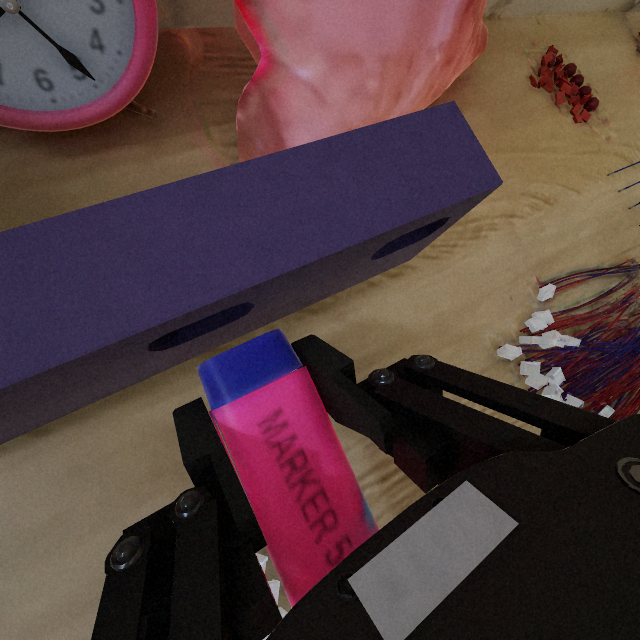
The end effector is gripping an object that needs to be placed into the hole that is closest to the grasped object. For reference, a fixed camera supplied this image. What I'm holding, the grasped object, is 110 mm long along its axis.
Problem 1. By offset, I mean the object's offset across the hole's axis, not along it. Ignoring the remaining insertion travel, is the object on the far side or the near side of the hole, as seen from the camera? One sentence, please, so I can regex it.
It is on the near side.

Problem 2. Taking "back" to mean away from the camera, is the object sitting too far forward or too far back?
too far forward

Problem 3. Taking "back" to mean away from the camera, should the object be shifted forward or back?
back

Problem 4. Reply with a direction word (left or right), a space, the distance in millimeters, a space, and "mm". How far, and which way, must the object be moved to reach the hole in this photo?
left 6.1 mm

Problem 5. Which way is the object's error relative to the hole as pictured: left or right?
Right
